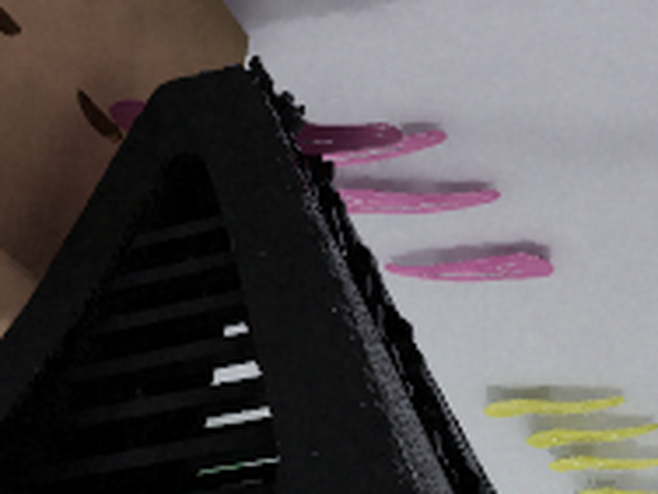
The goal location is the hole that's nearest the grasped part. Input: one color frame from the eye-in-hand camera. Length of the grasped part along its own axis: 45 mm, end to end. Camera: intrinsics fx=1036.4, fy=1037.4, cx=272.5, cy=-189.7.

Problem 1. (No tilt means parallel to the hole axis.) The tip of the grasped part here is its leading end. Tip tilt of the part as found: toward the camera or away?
As found, the tip is tilted 4.5° away from the camera.
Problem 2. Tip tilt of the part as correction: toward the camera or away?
As correction, the tip should be tilted 4.5° toward the camera.
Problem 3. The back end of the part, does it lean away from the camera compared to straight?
No
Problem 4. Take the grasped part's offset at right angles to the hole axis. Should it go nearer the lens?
No
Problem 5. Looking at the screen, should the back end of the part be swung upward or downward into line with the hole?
upward
